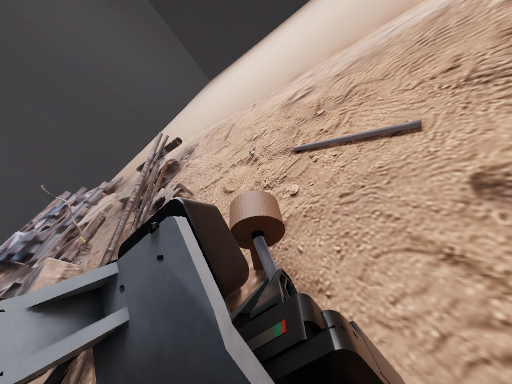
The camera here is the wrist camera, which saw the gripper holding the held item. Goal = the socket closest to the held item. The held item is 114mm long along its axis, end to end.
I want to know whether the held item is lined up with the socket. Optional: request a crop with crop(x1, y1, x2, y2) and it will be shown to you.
crop(200, 190, 300, 290)
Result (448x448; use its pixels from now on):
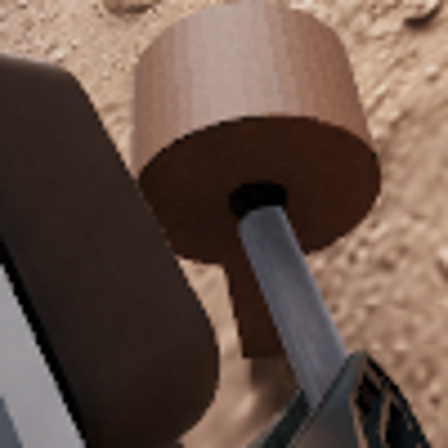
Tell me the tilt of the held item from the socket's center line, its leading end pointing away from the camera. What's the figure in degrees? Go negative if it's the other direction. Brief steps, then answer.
If it were straight, the held item would be seen about 57° from end-on
It's seen about 61° from end-on
Its tail end leans 61 - 57 = 4° away from the camera, so its leading end points towards the camera
So: -4
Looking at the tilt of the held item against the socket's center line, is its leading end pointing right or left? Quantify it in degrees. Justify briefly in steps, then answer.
Leading end at (261, 221)
30 mm back along its center line: (309, 335)
If it were straight, that would be at (277, 341)
The difference has a component of 33.2 px right
At about 4.59 px/mm, that's 33.2 / 4.59 = 7.2 mm
Its tail end leans asin(7.2 / 30) = 14° that way, so its leading end points left
So: Left, 14°
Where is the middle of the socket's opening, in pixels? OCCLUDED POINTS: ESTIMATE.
(258, 200)
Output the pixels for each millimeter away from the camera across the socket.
2.3
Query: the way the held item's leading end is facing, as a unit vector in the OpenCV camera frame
[-0.35, -0.64, 0.69]
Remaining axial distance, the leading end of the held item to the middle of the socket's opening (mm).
6.3 mm
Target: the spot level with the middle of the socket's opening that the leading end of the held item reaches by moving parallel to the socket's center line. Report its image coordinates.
(258, 200)
